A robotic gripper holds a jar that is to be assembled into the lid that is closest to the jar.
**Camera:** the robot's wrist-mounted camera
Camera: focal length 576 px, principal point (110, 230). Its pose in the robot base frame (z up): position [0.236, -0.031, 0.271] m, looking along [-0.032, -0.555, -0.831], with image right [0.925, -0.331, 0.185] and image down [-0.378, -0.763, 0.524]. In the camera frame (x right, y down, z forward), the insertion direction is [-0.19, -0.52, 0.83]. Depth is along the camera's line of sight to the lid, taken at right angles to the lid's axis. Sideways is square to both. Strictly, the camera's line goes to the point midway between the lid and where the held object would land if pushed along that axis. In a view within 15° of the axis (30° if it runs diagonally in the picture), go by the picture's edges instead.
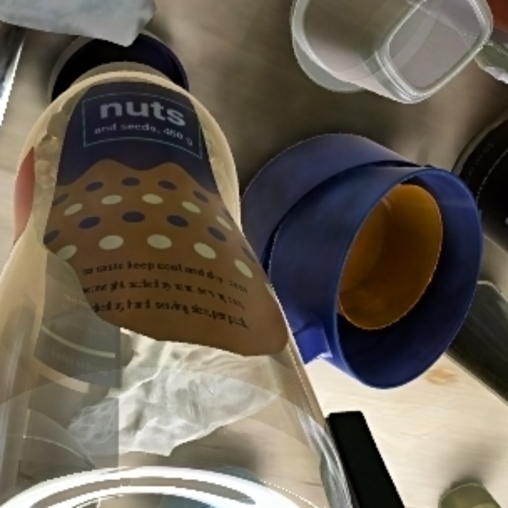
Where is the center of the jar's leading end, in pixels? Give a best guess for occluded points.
(122, 126)
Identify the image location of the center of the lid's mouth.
(121, 104)
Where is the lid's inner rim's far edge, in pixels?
(150, 155)
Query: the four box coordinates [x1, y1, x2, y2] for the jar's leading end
[57, 60, 188, 183]
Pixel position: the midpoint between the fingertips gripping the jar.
(138, 414)
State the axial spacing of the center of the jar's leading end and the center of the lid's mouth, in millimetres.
7.6
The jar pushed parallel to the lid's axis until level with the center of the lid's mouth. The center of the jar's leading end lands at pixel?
(119, 120)
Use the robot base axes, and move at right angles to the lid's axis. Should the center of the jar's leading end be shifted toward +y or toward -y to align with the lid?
+y
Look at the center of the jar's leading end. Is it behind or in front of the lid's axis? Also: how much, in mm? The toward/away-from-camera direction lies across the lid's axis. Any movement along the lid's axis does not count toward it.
6.3 mm behind
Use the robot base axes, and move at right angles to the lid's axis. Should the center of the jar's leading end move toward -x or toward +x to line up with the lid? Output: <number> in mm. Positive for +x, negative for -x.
3.6
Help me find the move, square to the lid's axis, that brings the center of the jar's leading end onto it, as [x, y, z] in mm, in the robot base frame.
[3.6, 6.9, 0.0]
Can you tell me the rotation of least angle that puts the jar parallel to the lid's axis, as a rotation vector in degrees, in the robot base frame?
[2, 11, 0]
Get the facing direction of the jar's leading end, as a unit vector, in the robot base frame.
[0.19, -0.04, -0.98]
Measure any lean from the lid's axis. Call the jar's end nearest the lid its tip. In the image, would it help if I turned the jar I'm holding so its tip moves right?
No
